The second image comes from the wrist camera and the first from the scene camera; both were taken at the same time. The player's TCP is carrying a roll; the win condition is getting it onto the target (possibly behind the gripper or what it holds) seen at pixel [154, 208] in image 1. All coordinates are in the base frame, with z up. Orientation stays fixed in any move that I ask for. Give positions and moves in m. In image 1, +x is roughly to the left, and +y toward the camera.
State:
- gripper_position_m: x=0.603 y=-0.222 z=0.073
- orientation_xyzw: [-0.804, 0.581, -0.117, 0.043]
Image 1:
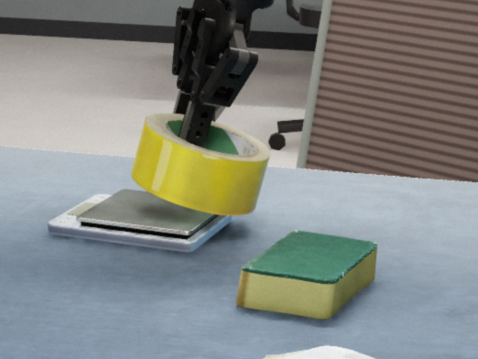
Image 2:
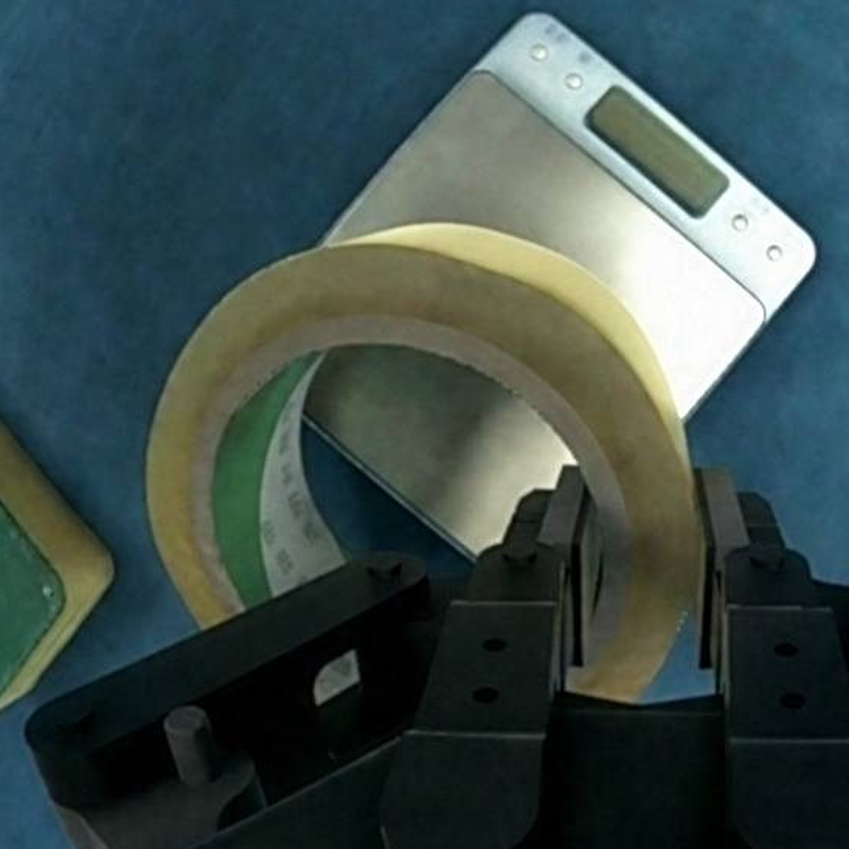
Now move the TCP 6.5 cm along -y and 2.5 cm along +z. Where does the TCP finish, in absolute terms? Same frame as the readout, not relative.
x=0.603 y=-0.287 z=0.098
